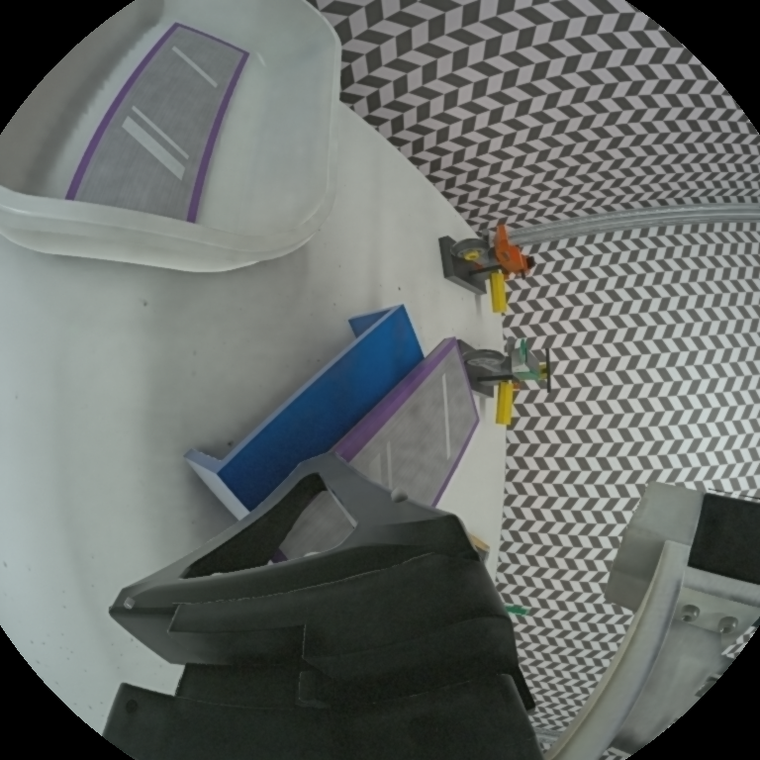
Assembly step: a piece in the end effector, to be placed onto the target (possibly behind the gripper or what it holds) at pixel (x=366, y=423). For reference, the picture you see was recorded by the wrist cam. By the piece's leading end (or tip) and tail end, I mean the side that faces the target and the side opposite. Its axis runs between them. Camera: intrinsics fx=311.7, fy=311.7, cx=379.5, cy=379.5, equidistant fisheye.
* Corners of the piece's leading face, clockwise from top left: [240, 533], [444, 338], [469, 421], [335, 633]
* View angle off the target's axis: 49°
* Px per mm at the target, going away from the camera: 1.3
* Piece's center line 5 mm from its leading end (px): [412, 457]

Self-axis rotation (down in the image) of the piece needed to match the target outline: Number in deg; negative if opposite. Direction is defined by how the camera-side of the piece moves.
7

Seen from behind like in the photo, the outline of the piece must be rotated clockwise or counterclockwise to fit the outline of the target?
counterclockwise
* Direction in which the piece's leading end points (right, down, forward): [-0.79, 0.12, 0.60]

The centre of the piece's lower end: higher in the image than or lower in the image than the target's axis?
Lower

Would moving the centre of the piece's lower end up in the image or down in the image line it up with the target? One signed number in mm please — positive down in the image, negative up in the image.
-16.4
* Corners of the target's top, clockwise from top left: [215, 473], [403, 303], [439, 396], [318, 578]

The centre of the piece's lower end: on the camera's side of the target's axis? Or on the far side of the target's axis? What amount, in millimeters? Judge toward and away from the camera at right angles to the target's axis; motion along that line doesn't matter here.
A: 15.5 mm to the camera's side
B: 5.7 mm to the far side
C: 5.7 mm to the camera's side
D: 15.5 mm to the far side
D

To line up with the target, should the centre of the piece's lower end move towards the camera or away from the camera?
Towards
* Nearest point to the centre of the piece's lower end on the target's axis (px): [389, 423]

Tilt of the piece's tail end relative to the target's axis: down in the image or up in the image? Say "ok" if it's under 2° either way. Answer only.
Up

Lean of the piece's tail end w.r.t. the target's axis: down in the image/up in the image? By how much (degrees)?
Up, 4°
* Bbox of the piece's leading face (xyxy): [240, 338, 469, 633]
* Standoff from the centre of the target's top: 15.4 mm
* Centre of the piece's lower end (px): [404, 456]
